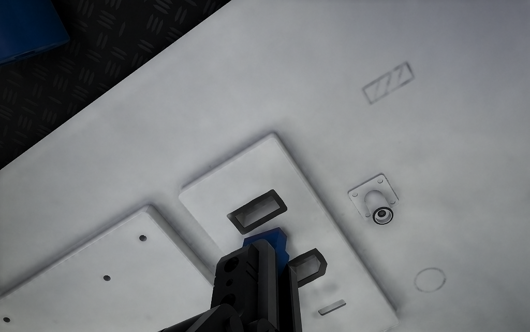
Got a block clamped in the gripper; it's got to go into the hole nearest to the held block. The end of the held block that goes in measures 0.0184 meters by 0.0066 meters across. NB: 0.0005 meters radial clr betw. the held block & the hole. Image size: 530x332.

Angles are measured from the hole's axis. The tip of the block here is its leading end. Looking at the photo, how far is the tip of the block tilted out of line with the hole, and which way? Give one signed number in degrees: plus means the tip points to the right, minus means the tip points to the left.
7°
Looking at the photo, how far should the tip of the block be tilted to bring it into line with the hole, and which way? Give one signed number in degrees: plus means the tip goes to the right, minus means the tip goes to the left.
-7°
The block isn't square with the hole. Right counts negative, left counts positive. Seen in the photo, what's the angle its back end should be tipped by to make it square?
-7°
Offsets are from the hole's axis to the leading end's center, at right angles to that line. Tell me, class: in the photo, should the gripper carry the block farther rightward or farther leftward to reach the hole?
It should carry it farther leftward.
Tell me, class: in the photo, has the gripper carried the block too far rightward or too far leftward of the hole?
It has carried it too far rightward.
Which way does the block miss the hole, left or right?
right
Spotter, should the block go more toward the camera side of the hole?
Yes
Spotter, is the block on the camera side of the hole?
No
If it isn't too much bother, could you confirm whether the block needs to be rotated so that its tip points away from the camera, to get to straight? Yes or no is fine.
Yes
